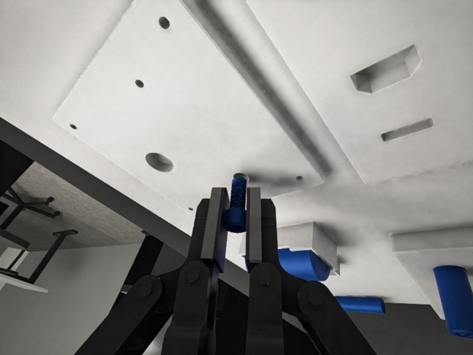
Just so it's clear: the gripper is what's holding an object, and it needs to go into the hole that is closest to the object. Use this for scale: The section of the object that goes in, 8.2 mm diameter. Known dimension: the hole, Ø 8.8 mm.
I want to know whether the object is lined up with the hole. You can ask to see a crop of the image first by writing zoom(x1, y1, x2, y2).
zoom(190, 150, 290, 250)
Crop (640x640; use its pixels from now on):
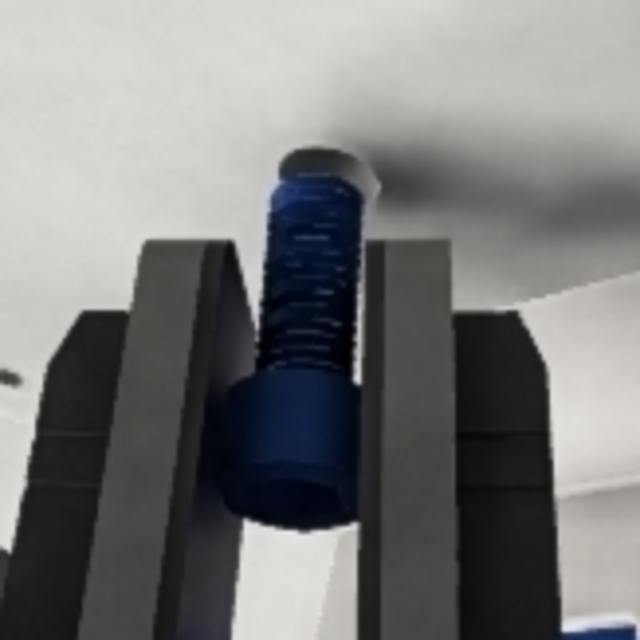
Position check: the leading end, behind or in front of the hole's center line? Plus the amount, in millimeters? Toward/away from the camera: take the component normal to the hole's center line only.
in front, 1.7 mm
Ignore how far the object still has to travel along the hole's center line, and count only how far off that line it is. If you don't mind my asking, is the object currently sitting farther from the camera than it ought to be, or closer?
closer
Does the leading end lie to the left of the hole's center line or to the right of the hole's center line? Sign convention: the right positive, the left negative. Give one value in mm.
-0.6
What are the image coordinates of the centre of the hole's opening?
[328, 180]
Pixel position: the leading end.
[317, 197]
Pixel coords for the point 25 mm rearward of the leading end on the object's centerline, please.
[298, 458]
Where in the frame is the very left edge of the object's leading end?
[270, 190]
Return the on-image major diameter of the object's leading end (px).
94 px
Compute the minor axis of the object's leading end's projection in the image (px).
54 px
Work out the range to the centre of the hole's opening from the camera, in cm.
14.2 cm
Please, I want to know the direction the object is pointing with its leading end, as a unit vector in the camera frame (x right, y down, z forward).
[0.07, -0.81, 0.59]
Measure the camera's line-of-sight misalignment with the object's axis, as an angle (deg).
54.6 degrees
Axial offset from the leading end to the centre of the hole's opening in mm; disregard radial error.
3.3 mm
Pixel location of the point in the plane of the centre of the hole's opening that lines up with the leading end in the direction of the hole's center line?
[325, 167]
